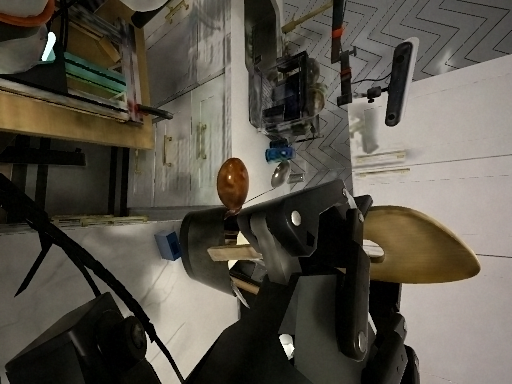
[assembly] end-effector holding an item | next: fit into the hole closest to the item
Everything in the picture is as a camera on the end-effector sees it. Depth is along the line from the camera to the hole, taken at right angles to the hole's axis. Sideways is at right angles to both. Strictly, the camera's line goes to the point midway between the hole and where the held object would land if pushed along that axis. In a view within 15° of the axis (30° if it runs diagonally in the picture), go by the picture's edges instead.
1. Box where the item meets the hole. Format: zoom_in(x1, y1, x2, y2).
zoom_in(130, 190, 250, 310)
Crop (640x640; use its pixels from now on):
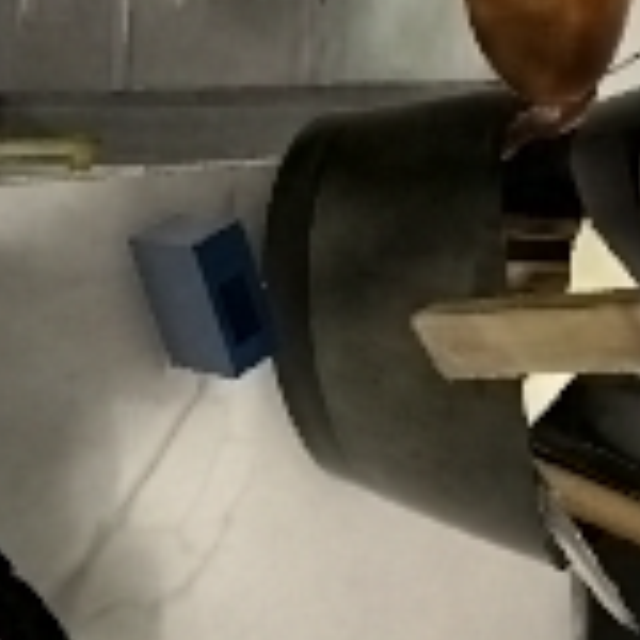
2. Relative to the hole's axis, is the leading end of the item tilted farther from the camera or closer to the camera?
farther
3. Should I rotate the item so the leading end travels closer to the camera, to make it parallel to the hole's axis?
yes
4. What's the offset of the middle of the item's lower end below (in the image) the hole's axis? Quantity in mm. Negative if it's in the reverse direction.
+0.2
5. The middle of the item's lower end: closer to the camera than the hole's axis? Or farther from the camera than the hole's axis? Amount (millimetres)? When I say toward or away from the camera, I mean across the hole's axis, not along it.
Can't tell exactly from this view: probably between 2.0 mm closer and 9.0 mm farther. A closer look or another angle would help.
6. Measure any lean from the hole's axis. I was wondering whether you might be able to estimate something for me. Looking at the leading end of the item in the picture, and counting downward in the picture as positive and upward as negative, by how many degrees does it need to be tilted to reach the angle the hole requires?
-6°
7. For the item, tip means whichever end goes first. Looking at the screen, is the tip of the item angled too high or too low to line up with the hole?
Too low
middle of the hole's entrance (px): (240, 308)
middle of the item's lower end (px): (435, 340)
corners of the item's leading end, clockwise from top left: (409, 321), (429, 305), (461, 360), (441, 376)
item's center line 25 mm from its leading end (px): (471, 338)
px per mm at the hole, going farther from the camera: 2.2
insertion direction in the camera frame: [-0.86, 0.06, 0.50]
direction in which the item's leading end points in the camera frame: [-0.64, 0.29, 0.71]
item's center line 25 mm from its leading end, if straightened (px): (491, 350)
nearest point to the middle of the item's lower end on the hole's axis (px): (435, 340)
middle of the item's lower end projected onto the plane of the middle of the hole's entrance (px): (240, 309)
